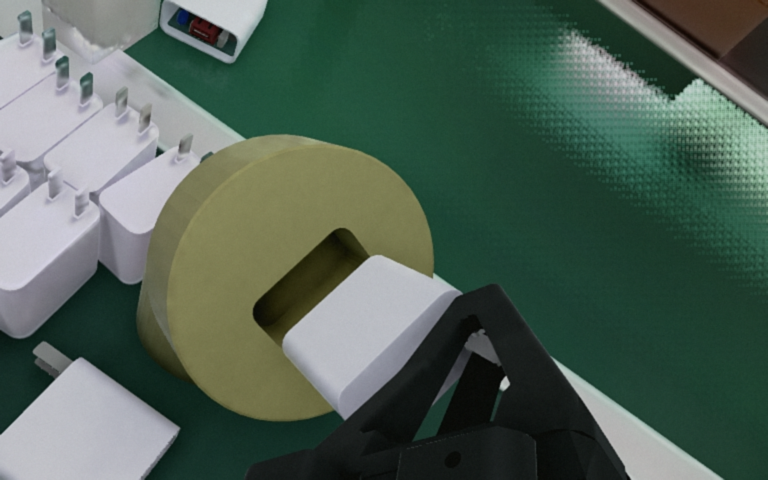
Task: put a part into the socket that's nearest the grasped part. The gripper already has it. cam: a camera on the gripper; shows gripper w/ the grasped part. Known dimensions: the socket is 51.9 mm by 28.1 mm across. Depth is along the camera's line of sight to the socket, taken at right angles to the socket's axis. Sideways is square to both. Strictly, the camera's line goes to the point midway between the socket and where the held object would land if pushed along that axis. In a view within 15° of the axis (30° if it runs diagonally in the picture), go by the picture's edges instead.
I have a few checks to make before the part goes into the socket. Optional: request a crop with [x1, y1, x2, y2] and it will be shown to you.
[140, 90, 530, 480]
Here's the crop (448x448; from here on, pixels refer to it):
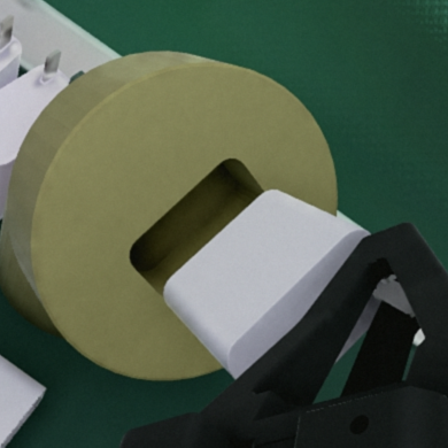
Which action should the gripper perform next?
Swing the part's tail end 5° away from the viewer, pivoting on its leading end. Shift the part 2 mm toward the top of the picture and 3 mm toward the viewer. Then push it straight in.
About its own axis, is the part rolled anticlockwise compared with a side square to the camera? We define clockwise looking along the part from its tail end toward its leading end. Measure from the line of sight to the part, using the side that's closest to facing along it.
no
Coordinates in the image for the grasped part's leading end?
[240, 264]
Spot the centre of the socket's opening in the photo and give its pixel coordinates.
[201, 228]
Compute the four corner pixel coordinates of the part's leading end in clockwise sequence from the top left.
[154, 291], [275, 181], [318, 239], [205, 347]
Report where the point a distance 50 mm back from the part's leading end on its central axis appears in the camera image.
[317, 320]
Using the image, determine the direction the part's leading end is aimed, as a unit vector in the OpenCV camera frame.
[-0.45, -0.18, 0.88]
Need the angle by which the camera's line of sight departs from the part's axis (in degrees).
30°
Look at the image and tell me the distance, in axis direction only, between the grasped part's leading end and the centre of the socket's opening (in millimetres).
28 mm
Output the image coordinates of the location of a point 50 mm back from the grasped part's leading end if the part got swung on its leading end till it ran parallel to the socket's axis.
[327, 328]
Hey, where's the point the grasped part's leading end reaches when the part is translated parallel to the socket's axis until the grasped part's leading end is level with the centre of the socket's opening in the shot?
[204, 237]
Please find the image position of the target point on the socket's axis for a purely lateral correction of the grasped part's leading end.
[237, 254]
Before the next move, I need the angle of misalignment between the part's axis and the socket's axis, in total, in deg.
5°
